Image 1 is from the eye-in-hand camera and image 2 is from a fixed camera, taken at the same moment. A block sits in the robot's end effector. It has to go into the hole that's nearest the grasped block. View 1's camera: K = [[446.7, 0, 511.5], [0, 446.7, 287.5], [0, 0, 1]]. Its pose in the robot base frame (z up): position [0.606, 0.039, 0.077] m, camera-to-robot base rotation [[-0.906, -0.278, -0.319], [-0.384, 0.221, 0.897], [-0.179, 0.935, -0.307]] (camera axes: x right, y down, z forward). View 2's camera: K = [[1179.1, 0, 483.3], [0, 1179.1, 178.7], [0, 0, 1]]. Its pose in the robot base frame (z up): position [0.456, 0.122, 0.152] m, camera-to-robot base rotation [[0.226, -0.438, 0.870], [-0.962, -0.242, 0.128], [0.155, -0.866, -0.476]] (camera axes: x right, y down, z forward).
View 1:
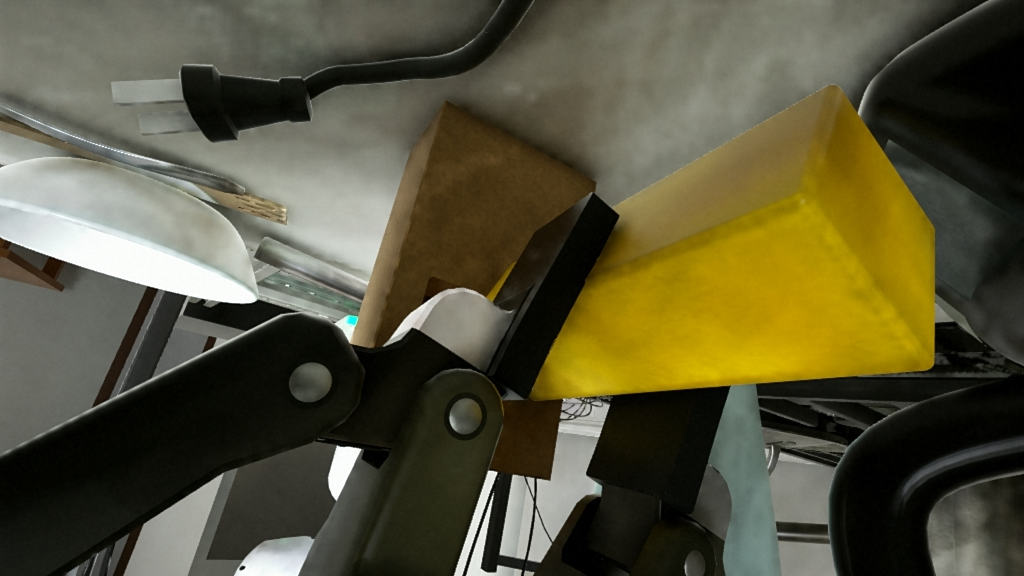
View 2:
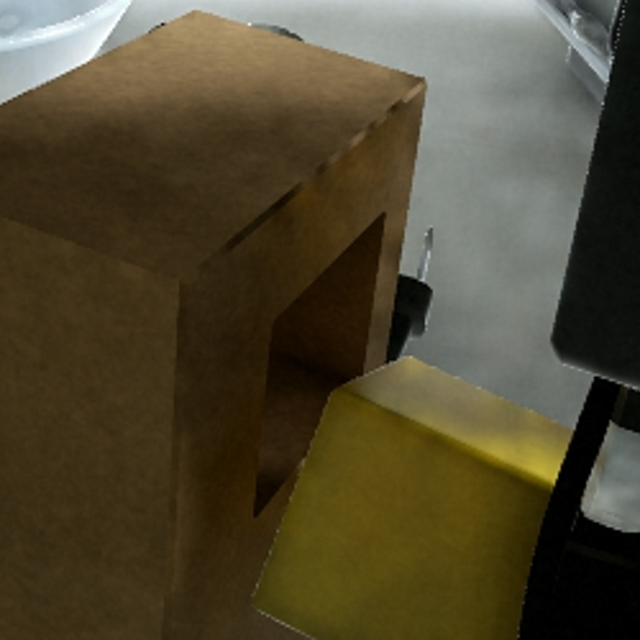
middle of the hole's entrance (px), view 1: (468, 344)
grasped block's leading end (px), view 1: (522, 330)
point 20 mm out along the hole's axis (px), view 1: (503, 337)
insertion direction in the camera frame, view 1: [-0.49, 0.19, 0.85]
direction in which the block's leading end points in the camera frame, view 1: [-0.52, 0.25, 0.82]
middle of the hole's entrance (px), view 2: (322, 358)
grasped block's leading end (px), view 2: (331, 469)
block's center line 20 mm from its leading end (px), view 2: (480, 540)
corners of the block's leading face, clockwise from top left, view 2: (330, 385), (404, 352), (333, 537), (245, 608)
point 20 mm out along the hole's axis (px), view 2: (465, 411)
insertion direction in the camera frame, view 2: [-0.93, -0.29, 0.24]
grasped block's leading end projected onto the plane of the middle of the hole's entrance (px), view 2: (275, 447)
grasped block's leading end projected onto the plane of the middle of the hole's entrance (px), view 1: (508, 333)

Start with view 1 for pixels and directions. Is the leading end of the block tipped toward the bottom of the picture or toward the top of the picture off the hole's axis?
down

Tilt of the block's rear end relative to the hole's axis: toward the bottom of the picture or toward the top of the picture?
up

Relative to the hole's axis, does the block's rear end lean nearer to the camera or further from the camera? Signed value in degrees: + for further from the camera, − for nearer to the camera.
3

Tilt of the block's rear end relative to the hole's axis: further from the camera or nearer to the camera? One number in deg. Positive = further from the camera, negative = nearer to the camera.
3

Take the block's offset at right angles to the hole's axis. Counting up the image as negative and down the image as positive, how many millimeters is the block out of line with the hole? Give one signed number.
-1 mm

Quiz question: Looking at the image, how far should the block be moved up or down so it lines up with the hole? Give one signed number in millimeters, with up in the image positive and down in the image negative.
-1 mm

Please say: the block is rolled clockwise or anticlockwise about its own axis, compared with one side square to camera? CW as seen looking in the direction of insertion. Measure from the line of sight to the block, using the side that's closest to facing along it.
anticlockwise

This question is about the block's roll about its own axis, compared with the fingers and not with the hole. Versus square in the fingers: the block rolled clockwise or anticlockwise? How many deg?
clockwise, 6°

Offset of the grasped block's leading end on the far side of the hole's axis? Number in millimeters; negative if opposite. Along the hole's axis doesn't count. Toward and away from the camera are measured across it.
13

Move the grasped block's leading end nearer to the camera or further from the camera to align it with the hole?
nearer

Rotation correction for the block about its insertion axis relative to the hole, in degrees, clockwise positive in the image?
-25

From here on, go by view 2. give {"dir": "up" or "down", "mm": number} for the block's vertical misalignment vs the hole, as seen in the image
{"dir": "down", "mm": 12}

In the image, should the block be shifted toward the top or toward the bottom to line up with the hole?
Toward the top

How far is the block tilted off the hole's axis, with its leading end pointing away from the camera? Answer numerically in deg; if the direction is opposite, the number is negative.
-2

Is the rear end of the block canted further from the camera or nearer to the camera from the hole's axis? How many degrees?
further, 2°
